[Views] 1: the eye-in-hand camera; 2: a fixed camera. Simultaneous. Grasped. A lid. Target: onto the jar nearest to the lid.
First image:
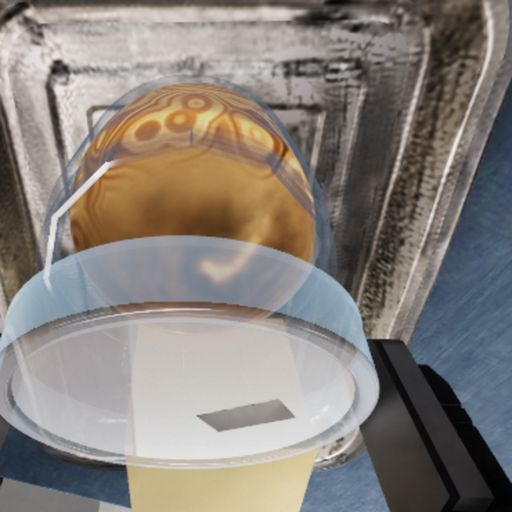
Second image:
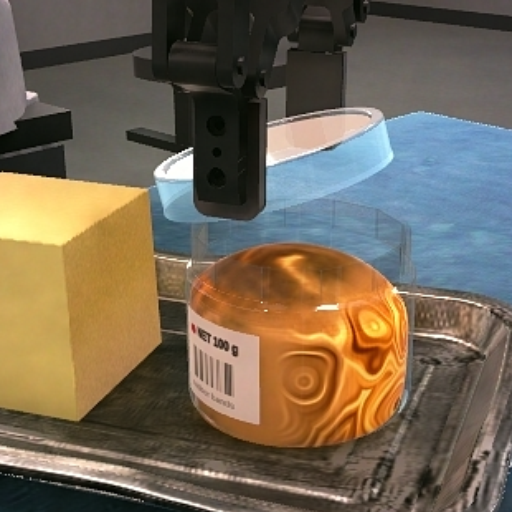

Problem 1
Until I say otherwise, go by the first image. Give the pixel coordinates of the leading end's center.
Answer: (182, 355)
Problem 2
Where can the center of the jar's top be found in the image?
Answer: (185, 283)
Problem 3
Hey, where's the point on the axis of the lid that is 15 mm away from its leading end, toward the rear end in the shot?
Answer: (182, 416)
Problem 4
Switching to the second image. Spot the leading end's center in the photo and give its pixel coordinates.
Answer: (277, 181)
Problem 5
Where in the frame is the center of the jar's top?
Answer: (301, 230)
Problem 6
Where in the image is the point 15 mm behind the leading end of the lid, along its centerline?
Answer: (267, 140)
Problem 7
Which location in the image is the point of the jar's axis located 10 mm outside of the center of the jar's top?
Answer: (301, 203)
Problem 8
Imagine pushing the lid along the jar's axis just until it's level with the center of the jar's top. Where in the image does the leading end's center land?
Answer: (277, 227)
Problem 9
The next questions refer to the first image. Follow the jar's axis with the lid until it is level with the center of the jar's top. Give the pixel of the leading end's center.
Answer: (184, 310)
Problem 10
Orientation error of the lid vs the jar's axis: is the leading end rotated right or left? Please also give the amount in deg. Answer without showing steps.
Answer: Left, 1°
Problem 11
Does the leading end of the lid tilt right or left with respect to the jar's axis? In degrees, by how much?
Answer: Left, 1°
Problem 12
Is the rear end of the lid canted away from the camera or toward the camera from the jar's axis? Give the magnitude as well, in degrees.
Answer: Away, 15°
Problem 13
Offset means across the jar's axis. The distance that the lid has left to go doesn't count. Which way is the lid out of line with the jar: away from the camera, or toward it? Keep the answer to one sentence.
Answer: It is out of line away from the camera.
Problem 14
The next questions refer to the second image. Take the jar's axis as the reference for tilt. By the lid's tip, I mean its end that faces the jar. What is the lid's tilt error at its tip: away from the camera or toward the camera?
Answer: The tip is off by 4° toward the camera.
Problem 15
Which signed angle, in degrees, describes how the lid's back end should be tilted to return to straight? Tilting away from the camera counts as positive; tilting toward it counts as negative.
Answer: -4°
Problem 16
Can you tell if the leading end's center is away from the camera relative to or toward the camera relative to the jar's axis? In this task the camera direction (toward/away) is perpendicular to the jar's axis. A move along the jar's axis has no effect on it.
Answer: Away
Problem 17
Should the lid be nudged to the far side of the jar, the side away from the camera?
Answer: No
